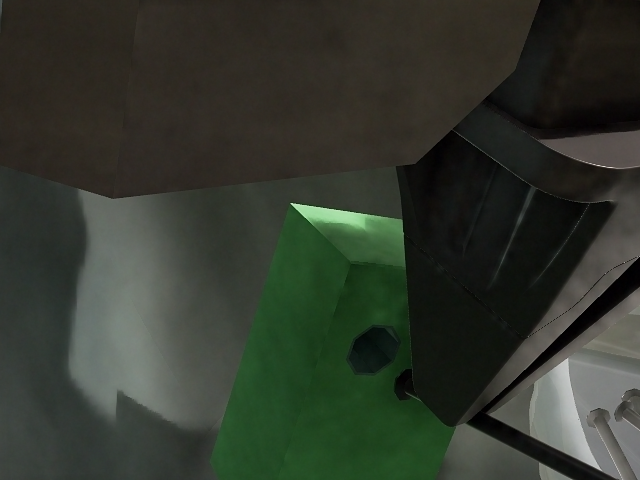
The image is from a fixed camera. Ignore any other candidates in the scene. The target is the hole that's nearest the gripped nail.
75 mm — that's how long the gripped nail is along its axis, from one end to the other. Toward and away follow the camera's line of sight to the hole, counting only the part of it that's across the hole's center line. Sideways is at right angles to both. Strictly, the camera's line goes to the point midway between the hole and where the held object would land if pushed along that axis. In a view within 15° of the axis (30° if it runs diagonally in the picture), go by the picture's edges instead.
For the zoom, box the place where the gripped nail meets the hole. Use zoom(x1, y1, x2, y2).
zoom(310, 260, 530, 480)
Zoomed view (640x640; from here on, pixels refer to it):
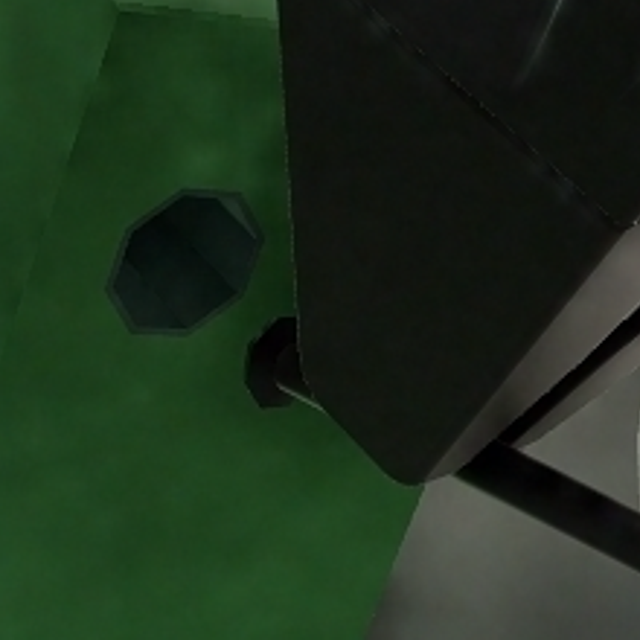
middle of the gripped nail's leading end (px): (274, 357)
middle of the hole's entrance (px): (185, 263)
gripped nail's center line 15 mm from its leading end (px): (437, 440)
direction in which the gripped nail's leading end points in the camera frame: [-0.60, -0.22, 0.77]
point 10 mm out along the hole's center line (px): (255, 339)
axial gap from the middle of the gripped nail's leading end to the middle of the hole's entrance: 12.2 mm
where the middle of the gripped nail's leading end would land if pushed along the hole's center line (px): (188, 263)
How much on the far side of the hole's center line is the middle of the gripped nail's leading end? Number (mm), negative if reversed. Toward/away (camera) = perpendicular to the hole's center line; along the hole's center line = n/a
0.2
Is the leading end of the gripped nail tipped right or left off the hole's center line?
left
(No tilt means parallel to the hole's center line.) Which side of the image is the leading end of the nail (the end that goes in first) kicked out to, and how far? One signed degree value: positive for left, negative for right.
15°
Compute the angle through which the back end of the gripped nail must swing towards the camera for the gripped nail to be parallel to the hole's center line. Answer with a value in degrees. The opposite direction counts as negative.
0
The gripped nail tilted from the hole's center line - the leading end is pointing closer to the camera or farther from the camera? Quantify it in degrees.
0°
